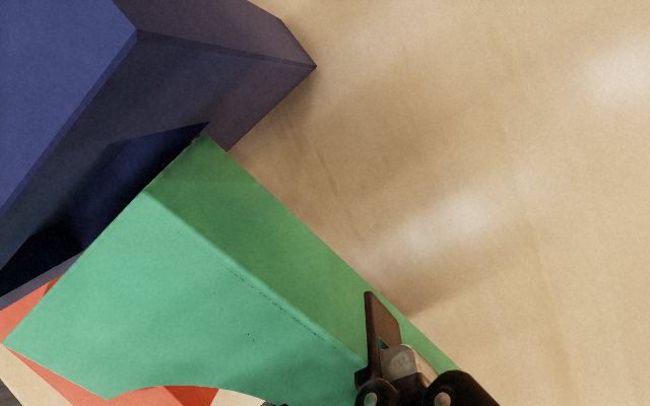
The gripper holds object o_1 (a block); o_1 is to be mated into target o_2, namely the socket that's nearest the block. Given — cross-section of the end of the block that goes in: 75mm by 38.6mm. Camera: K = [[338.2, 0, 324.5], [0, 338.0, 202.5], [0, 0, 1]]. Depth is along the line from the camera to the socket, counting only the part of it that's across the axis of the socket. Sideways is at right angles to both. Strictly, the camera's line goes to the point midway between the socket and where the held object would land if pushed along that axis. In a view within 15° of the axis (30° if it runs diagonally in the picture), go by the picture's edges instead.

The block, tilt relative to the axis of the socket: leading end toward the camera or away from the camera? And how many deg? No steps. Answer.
toward, 8 degrees
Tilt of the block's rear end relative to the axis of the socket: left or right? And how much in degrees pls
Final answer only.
right, 10 degrees
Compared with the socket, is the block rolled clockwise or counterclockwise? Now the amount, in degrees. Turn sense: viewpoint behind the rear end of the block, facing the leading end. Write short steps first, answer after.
Across its leading end, its midline runs from (56, 278) to (136, 200)
Matched to the socket, that would run from (56, 277) to (136, 201)
So it's rolled about 0°
Answer: 0 degrees
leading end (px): (103, 233)
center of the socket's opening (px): (91, 215)
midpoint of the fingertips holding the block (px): (342, 322)
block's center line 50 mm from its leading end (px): (233, 322)
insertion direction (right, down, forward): [-0.64, -0.76, -0.16]
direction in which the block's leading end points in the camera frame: [-0.67, -0.65, -0.35]
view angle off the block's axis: 89 degrees
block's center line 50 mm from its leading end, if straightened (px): (219, 350)
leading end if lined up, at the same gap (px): (106, 229)
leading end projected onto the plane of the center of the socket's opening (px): (88, 218)
